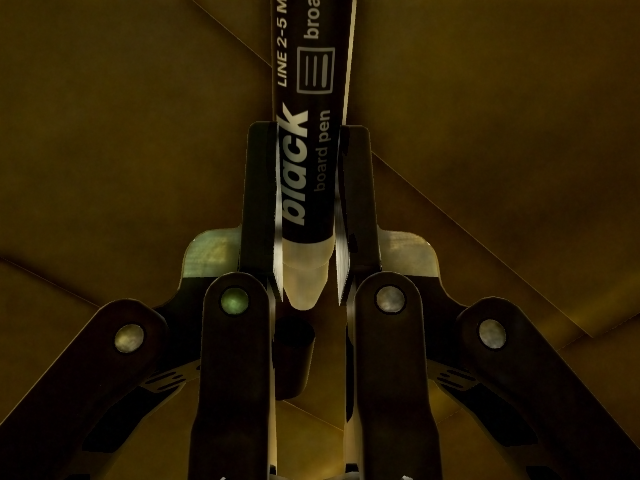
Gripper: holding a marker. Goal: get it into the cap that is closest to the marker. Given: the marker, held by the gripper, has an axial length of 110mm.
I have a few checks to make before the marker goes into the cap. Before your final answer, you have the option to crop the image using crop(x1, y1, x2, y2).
crop(180, 150, 400, 370)
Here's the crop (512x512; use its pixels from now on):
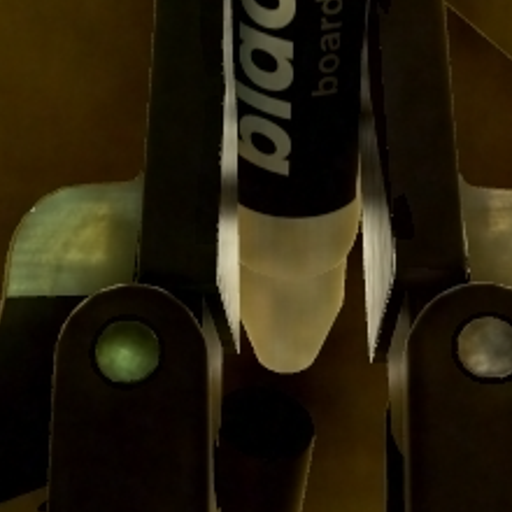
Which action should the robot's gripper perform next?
Tilt the marker's tail end 10 degrees to the right and 4 degrees further from the camera, pivoting on its leading end. Shift the marker 2.3 mm further from the camera. Then push it straight in.
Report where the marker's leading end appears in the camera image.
(286, 352)
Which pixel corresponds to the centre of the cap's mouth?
(263, 423)
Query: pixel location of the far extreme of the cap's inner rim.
(272, 390)
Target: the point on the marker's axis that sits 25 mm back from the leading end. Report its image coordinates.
(291, 201)
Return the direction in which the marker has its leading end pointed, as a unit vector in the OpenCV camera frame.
[-0.05, 0.82, 0.57]
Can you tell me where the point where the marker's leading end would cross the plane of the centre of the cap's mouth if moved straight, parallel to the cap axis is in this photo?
(264, 435)
